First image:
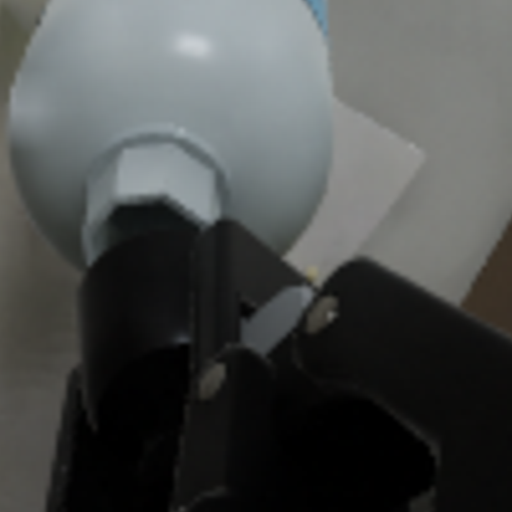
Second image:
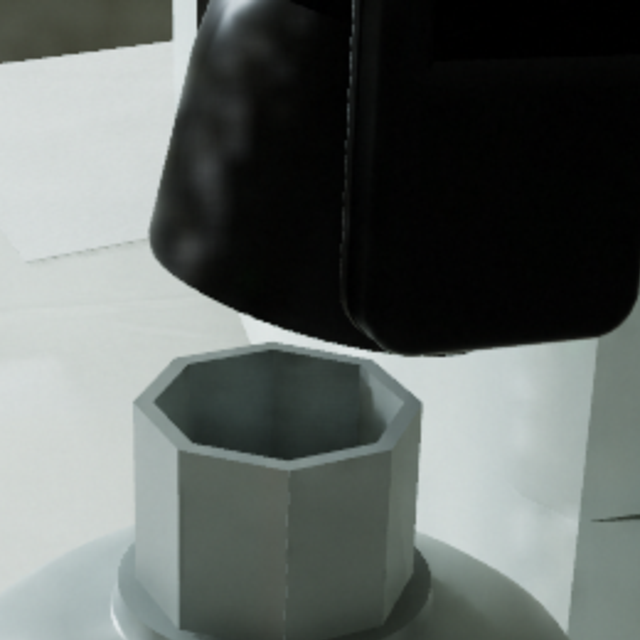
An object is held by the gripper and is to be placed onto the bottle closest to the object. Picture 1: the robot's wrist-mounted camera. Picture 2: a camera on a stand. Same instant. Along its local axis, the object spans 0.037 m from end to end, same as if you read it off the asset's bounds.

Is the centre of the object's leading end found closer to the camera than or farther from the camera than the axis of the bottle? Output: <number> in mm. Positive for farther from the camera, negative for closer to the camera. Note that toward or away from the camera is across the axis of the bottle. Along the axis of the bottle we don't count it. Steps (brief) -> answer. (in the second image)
The second image: leading end at (320, 293), bottle at (280, 402)
The first image: leading end at (162, 295), bottle at (148, 252)
Let g be the gap along the axis, d the offset away from the second image's camera, and s the offset to the right in the second image
s ≈ 2.9 mm
In the second image it looks 8.6 mm out along the axis: 0.89 g + 0.45 d = 8.6
In the first image it looks 3.2 mm across the axis (right is positive): 0.8 d + 0.6 s = 3.2
Solving: g = 8.7 mm, d = 1.8 mm
So: 1.8
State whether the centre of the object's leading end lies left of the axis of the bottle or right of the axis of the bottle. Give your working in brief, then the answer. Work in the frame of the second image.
Leading end at (320, 293), bottle at (280, 402)
Gap along the axis ≈ 8.7 mm
Pushed straight on, it lands at (317, 393)
Its miss has a component of 36.8 px right
Scale that way ≈ 12.71 px/mm
Offset = 36.8 / 12.71 = 2.9 mm
So: right
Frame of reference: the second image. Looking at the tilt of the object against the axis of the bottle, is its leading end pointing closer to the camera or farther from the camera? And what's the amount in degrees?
closer, 8°
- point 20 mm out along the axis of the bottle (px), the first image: (135, 330)
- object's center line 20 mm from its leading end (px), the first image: (180, 397)
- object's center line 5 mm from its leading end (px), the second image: (337, 233)
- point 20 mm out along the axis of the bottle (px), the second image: (285, 161)
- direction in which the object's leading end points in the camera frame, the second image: [-0.31, 0.89, 0.33]
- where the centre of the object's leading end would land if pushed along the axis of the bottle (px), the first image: (166, 262)
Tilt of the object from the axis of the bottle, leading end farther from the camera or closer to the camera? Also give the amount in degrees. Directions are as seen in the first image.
closer, 6°
